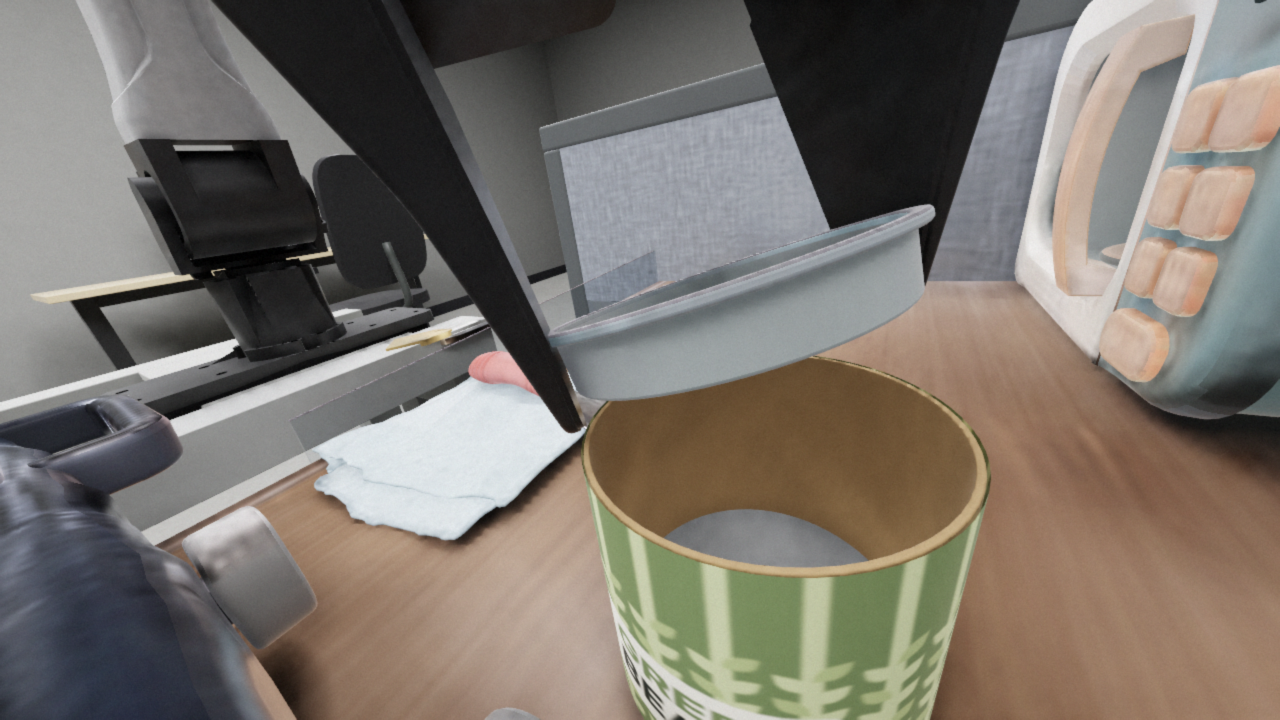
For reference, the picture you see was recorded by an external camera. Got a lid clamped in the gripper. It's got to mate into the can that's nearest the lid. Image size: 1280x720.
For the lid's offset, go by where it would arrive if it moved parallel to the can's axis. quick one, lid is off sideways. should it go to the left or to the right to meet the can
to the right
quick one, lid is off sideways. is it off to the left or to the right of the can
to the left
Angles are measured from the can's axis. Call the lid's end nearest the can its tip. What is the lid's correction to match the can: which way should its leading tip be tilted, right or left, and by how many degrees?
Left, 14 degrees
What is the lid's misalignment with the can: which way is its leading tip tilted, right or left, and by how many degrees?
Right, 14 degrees
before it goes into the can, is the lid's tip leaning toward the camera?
yes
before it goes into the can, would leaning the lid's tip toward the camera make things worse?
yes
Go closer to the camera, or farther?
Closer.
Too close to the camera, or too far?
Too far.
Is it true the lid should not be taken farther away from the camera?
Yes
